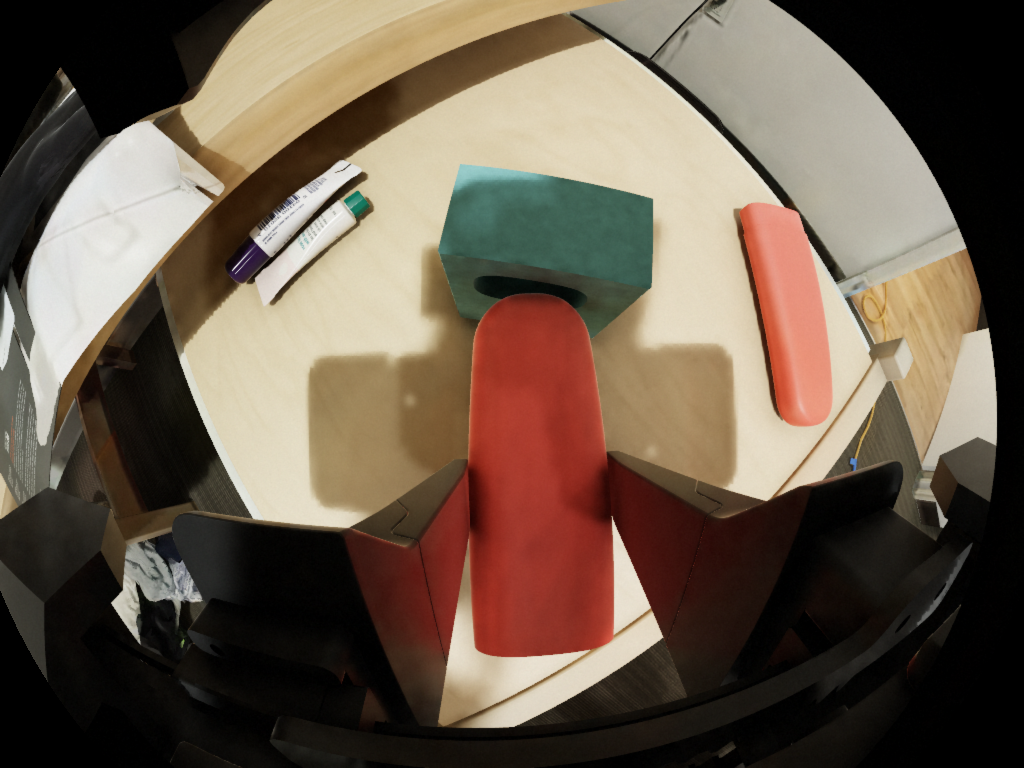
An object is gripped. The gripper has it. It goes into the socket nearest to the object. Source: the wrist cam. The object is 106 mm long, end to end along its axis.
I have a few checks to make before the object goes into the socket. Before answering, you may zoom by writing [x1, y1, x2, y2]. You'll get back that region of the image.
[220, 220, 710, 710]
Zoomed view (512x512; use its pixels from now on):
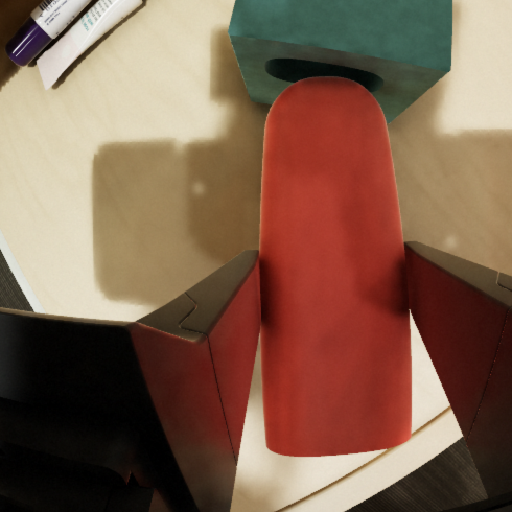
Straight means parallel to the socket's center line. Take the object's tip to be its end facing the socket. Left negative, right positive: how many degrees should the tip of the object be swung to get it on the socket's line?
11°
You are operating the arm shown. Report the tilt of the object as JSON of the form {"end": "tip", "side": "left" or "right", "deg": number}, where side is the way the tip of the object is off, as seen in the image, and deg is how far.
{"end": "tip", "side": "left", "deg": 11}
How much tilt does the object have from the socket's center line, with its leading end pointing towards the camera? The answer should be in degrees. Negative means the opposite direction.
-4
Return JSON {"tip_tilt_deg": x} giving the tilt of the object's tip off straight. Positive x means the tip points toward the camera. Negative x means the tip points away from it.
{"tip_tilt_deg": -4}
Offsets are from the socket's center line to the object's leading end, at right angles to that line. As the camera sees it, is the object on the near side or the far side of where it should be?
the near side
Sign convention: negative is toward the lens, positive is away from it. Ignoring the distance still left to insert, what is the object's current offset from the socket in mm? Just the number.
-2.2
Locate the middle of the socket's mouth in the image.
[323, 76]
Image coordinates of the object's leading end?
[322, 81]
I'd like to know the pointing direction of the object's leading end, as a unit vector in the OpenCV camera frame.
[-0.04, -0.98, 0.17]
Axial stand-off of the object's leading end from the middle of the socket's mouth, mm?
2.6 mm
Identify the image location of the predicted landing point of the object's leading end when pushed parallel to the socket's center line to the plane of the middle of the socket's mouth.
[324, 73]
